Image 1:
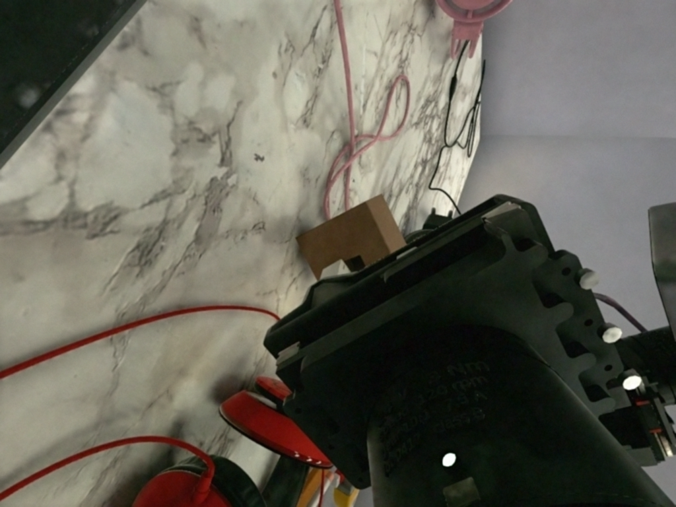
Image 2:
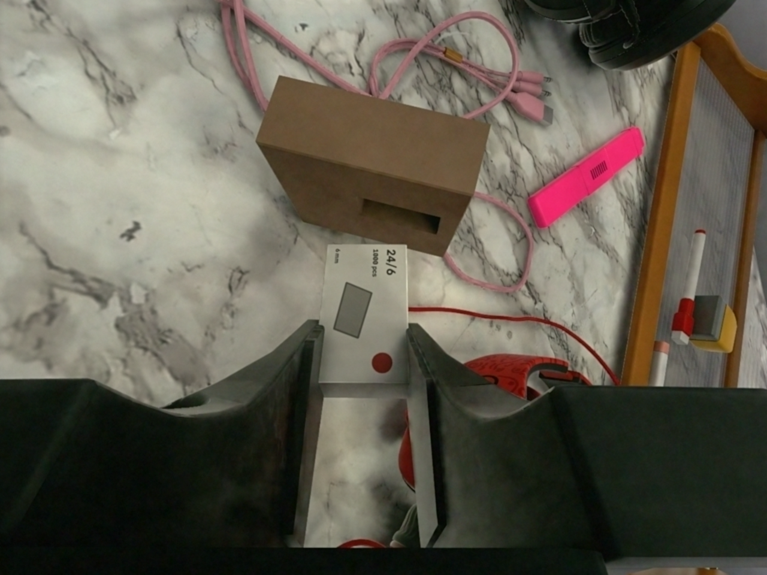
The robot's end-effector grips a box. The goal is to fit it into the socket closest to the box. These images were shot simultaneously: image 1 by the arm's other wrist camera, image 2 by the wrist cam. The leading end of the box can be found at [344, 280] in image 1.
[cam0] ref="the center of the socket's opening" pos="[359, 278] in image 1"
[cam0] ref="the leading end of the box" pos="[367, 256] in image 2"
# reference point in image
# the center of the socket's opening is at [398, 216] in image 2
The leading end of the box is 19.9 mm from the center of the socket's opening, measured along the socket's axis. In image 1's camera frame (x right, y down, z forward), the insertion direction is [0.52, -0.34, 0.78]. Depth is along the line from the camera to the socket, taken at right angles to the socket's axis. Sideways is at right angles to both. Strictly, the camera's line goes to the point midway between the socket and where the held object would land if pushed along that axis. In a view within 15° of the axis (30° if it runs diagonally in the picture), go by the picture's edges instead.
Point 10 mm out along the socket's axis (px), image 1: [353, 284]
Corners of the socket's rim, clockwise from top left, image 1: [340, 262], [359, 254], [380, 295], [359, 301]
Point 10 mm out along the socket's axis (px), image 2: [391, 239]
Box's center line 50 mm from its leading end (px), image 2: [362, 377]
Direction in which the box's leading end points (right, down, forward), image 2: [0.01, -0.85, 0.53]
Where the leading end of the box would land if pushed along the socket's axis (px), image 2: [380, 210]
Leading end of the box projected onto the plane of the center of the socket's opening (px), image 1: [357, 269]
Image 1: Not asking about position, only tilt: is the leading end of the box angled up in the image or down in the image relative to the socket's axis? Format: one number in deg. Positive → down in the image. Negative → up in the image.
-19
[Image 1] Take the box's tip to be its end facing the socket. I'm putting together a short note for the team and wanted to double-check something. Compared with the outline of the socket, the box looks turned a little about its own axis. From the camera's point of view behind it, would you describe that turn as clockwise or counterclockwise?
Counterclockwise
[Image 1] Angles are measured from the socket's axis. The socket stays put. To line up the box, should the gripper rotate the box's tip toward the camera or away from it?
Rotate the tip 17° toward the camera.
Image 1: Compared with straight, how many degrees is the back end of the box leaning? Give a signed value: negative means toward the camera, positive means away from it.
-17°
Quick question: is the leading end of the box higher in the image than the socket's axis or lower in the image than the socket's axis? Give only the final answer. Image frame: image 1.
Higher
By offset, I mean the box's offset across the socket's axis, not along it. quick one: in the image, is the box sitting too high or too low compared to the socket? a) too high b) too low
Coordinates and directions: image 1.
a
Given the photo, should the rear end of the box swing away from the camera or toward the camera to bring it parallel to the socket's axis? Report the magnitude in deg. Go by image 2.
Away, 23°
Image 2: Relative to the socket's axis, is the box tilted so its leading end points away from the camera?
Yes
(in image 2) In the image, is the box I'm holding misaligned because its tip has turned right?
No
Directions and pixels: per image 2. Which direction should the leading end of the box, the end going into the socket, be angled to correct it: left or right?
right
